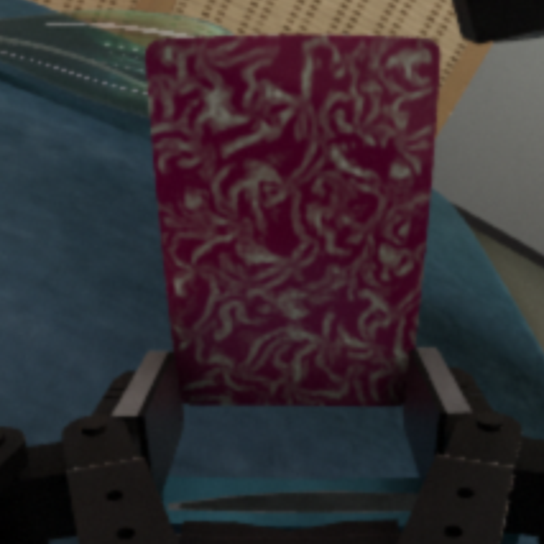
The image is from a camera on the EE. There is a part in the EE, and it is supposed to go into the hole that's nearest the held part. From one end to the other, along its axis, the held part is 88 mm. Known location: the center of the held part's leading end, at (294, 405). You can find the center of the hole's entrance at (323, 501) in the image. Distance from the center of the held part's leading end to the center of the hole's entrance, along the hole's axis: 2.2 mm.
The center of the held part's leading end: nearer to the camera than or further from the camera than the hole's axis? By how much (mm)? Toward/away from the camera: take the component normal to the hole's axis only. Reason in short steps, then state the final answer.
Leading end at (294, 405), hole at (323, 501)
Gap along the axis ≈ 2.2 mm
Pushed straight in, it lands at (293, 412)
Its miss has a component of 88.3 px further from the camera
Scale that way ≈ 2.95 px/mm
Offset = 88.3 / 2.95 = 29.9 mm
=> 29.9 mm further
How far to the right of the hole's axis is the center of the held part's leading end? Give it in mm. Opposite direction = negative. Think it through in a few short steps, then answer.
Leading end at (294, 405), hole at (323, 501)
Gap along the axis ≈ 2.2 mm
Pushed straight in, it lands at (293, 412)
Its miss has a component of 31.8 px to the left
Scale that way ≈ 4.31 px/mm
Offset = 31.8 / 4.31 = 7.4 mm
=> -7.4
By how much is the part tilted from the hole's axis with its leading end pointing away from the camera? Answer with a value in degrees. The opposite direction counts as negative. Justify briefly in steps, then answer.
If it were straight, the part would be seen about 51° from end-on
It's seen about 51° from end-on
Its tail end leans 51 - 51 = 0°
=> 0
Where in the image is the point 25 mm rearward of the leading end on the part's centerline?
(294, 319)
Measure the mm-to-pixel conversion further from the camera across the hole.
3.4
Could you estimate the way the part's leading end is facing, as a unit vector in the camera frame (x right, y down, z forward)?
[0.01, 0.86, 0.50]
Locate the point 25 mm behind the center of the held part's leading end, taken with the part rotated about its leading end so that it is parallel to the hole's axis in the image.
(294, 320)
